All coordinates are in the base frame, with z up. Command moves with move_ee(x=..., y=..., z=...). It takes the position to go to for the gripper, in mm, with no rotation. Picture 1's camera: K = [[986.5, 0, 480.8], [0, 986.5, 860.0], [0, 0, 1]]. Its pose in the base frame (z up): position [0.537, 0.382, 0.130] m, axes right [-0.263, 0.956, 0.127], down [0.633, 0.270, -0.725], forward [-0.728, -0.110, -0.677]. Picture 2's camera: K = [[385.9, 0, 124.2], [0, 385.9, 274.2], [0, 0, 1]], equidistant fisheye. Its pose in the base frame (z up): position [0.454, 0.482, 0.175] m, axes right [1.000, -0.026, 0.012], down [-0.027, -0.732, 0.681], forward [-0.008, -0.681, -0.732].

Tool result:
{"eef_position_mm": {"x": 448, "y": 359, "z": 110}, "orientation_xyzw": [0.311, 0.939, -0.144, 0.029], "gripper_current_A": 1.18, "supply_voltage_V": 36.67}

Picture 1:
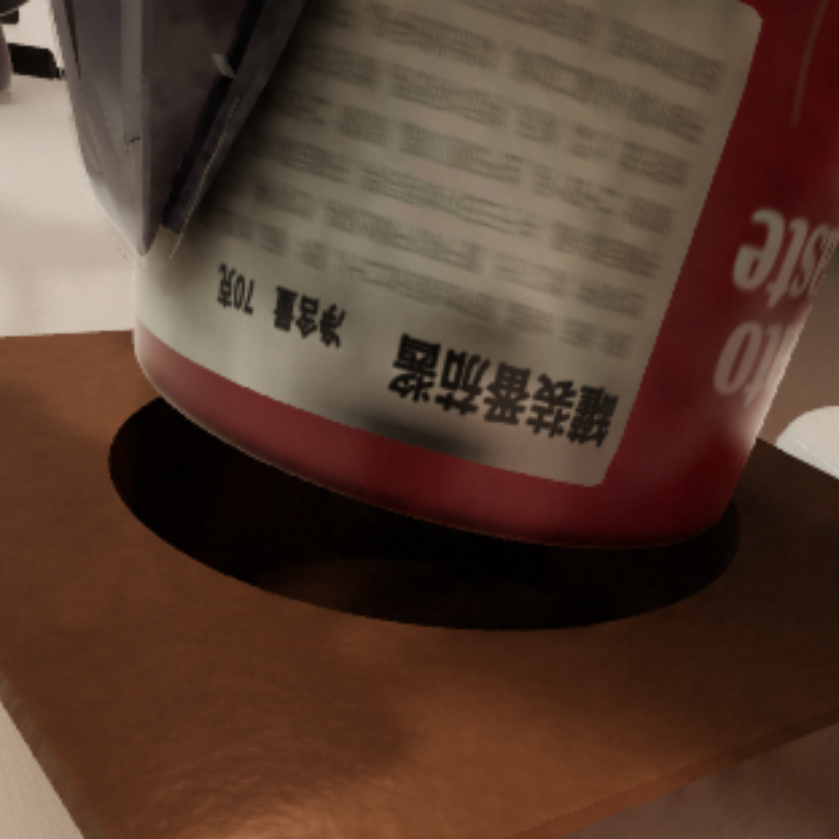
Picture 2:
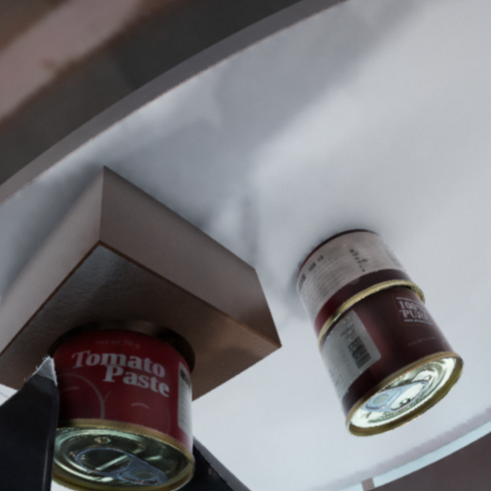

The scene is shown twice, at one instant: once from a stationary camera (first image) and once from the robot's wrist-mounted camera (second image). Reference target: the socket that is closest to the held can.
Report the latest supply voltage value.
36.67 V
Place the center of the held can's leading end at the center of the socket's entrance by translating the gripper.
move_ee(x=448, y=359, z=106)
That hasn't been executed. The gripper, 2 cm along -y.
move_ee(x=448, y=339, z=110)
